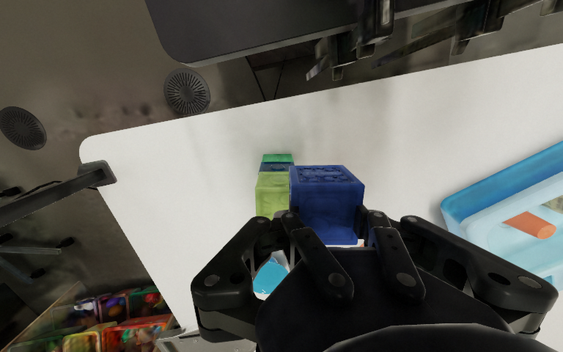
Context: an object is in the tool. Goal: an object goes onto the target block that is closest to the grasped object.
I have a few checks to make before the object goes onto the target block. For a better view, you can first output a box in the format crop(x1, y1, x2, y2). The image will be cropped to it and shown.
crop(230, 100, 420, 290)
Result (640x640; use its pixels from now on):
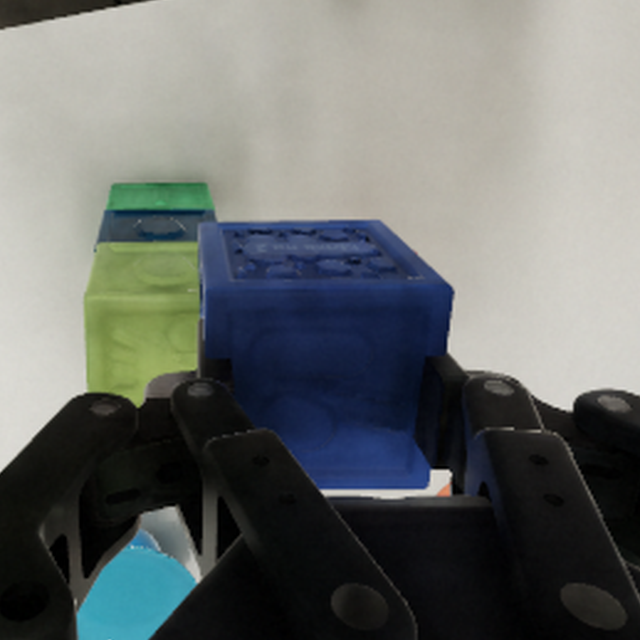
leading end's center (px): (286, 302)
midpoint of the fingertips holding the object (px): (302, 345)
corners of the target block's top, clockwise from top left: (81, 298), (248, 296), (242, 433), (89, 435)
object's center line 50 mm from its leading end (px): (319, 389)
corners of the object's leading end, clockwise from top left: (198, 220), (383, 217), (367, 377), (199, 379)
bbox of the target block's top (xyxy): [81, 296, 248, 435]
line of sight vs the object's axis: 25.4 degrees
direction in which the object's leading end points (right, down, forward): [0.02, -0.33, 0.94]
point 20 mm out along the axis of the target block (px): (166, 402)
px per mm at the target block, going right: 2.9
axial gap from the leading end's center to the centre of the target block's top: 11 mm
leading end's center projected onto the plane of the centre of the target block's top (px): (280, 288)
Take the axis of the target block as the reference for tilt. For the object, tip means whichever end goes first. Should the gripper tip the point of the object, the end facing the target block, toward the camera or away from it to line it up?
Toward the camera
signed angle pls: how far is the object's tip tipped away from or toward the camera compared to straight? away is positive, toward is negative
+2.0°
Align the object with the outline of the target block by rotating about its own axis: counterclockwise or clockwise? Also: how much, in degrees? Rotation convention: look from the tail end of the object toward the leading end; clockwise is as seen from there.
clockwise, 0.9 degrees
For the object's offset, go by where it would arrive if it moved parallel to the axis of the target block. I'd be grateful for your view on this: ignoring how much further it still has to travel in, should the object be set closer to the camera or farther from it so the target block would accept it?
farther
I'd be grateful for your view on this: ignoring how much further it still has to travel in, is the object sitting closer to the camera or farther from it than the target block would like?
closer
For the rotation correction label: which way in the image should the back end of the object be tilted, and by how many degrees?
Right, 2.0°
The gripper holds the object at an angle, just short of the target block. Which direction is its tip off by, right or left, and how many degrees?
Right, 2.0 degrees
